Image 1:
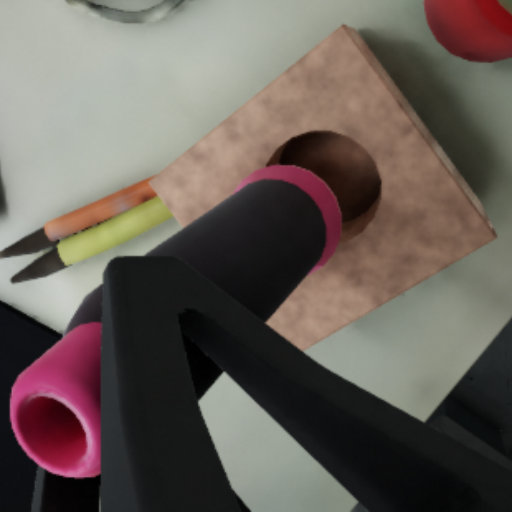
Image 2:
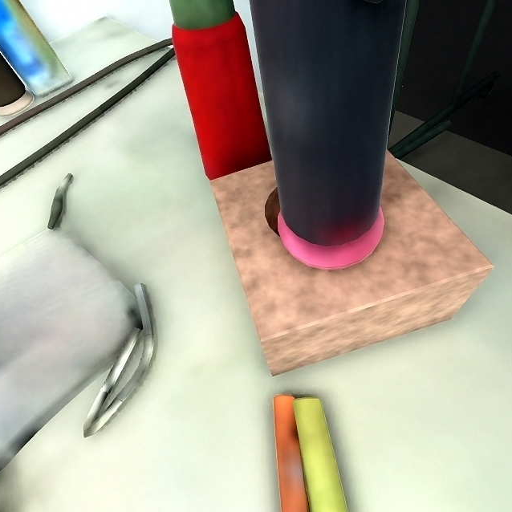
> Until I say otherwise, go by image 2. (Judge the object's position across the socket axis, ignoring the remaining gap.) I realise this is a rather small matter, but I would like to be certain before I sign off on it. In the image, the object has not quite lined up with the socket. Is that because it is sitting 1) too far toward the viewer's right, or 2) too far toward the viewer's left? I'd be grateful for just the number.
1
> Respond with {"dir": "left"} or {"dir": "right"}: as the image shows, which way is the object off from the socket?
{"dir": "right"}
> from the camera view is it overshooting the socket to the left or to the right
to the right
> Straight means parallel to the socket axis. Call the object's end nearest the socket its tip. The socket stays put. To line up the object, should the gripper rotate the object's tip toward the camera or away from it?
Rotate the tip 6° toward the camera.
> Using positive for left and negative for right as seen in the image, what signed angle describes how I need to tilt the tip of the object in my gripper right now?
2°
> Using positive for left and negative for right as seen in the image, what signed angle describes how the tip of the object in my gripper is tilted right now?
-2°
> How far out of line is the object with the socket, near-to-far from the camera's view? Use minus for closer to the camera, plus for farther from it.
-13.3 mm
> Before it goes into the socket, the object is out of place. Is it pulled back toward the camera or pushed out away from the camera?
Pulled back
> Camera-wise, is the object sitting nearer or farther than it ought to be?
nearer
